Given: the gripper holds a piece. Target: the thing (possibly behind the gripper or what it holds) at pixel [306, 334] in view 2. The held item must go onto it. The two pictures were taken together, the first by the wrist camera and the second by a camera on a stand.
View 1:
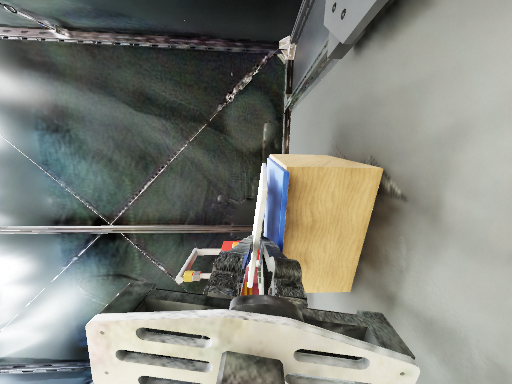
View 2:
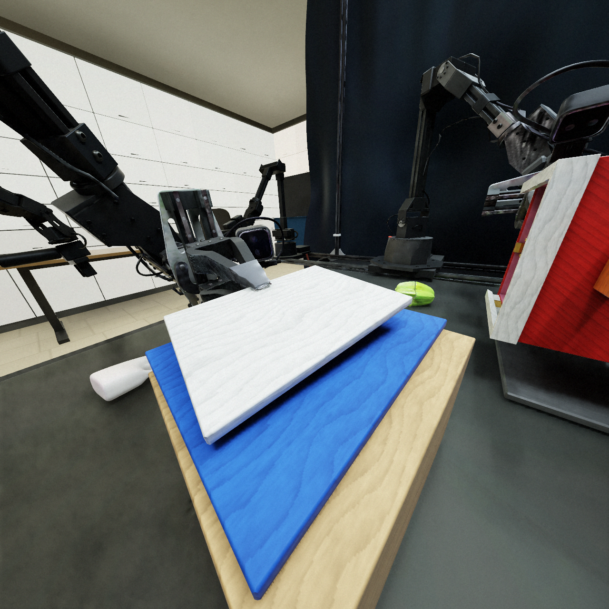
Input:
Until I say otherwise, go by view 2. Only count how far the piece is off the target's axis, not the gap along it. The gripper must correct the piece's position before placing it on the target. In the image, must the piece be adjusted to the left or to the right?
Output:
To the right
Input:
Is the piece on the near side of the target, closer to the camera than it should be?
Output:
No
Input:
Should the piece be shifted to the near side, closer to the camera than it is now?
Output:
Yes
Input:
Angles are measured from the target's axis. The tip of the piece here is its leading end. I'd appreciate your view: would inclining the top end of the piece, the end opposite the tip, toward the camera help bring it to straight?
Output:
No
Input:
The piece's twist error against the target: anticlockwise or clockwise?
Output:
The twist error is clockwise.
